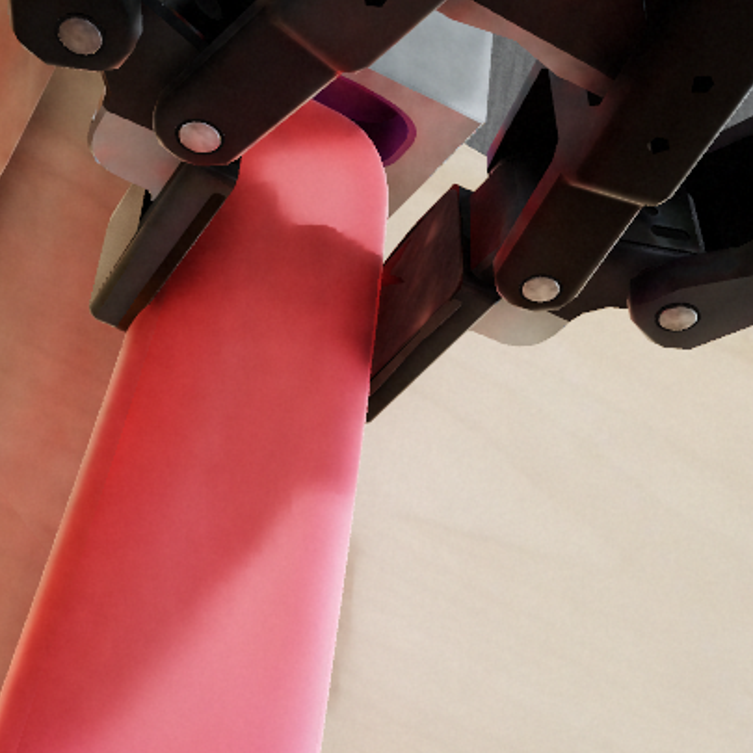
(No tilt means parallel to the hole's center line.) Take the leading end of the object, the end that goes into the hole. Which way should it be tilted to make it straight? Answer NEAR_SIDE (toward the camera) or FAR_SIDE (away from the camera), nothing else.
FAR_SIDE

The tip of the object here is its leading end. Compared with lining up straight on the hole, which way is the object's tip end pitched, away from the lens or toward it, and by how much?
Toward the lens, 5°

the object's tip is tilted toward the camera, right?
yes

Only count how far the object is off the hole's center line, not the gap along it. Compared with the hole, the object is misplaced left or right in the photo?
Left

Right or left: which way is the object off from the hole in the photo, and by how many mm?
Left, 1.8 mm

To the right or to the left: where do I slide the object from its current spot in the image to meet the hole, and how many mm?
To the right, 1.8 mm
